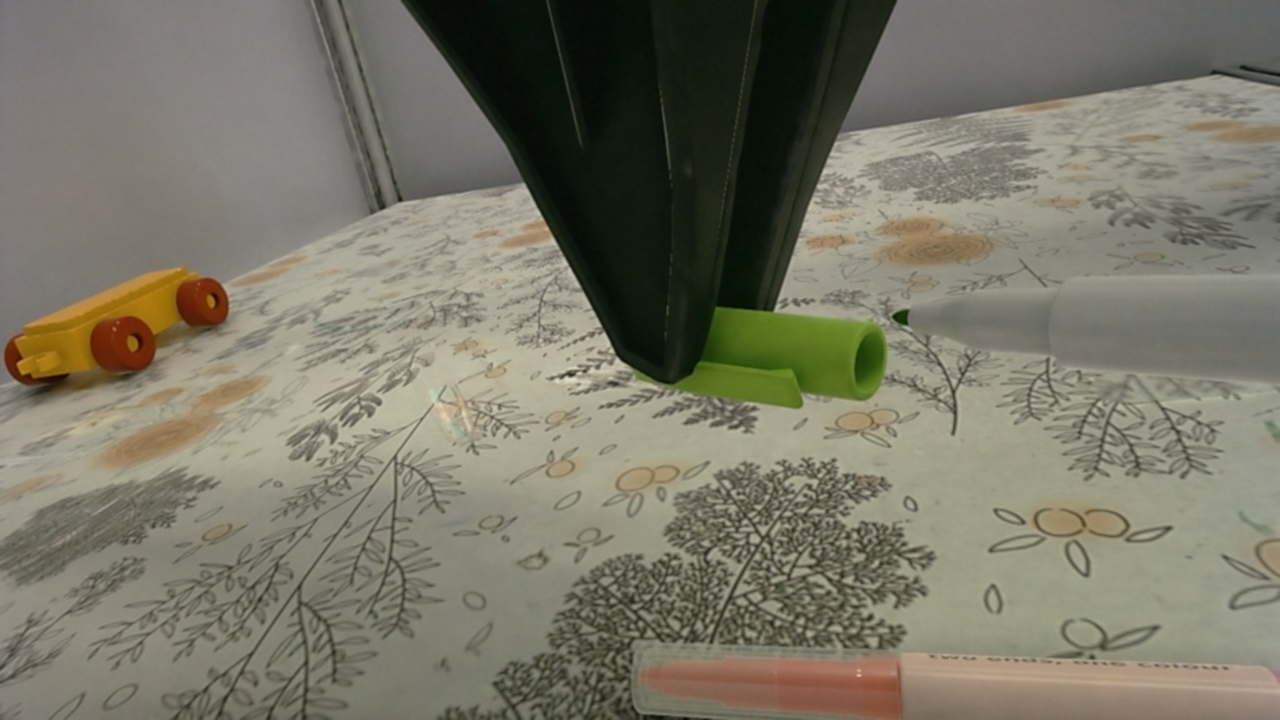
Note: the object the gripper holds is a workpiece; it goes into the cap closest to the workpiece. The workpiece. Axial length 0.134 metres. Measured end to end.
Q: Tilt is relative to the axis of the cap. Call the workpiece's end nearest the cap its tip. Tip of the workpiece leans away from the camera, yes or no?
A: Yes

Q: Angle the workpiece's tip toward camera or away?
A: toward

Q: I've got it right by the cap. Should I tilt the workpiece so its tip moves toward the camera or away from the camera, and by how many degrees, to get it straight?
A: Tip toward the camera, 12°

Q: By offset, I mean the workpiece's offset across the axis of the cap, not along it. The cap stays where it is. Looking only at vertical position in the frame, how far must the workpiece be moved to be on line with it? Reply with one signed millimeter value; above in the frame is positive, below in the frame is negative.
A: -6 mm

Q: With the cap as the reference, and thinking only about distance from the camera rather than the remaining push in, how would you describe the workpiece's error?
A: Closer to the camera than the target

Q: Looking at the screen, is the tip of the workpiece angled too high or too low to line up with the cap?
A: Too low
